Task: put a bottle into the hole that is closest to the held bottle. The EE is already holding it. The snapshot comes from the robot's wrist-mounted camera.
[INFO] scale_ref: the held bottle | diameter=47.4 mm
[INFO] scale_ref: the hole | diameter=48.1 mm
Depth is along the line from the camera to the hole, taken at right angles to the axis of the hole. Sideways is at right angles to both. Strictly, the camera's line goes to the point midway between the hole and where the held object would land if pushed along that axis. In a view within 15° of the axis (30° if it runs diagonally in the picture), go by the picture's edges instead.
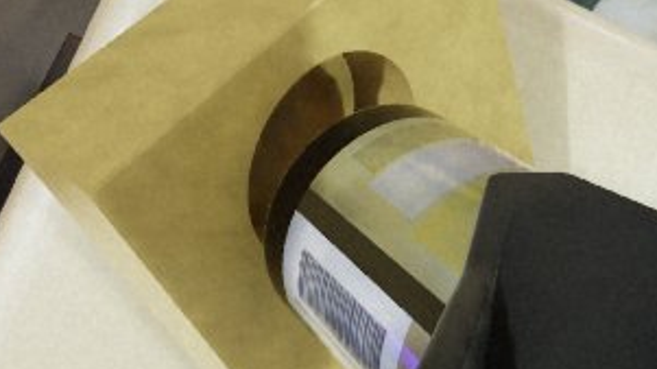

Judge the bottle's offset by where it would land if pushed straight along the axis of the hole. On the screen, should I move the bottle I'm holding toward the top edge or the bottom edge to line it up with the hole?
top

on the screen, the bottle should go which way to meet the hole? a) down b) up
b

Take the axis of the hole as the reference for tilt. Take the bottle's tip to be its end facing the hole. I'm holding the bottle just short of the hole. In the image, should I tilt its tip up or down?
Down

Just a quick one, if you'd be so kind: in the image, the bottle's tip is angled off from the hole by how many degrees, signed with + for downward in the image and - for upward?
-6.9°

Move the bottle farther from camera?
Yes

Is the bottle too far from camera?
No

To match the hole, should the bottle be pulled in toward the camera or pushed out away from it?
Pushed out

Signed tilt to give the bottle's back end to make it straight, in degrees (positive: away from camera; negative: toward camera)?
+12.5°

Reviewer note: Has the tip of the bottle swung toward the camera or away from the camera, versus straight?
The tip has swung 12.5° away from the camera.

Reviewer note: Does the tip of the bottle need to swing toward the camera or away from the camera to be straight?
The tip needs to swing 12.5° toward the camera.
